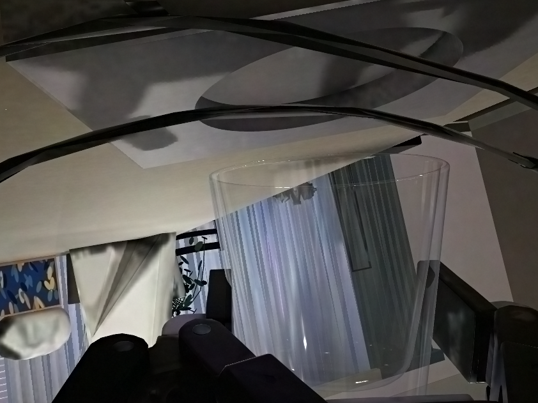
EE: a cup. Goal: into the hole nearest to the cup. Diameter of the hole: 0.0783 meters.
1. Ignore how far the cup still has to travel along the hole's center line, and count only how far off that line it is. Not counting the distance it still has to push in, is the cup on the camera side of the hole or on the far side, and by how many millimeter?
On the far side, 15.1 mm.

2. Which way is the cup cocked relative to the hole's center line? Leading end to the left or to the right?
Right

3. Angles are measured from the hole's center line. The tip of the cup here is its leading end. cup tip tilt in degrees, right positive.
9
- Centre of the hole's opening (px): [322, 92]
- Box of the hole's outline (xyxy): [194, 27, 463, 131]
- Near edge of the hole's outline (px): [314, 40]
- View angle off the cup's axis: 82°
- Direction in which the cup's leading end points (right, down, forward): [-0.03, -0.99, 0.11]
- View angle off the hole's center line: 73°
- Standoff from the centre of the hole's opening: 2.25 cm
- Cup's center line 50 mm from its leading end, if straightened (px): [354, 327]
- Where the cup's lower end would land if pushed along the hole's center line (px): [309, 108]
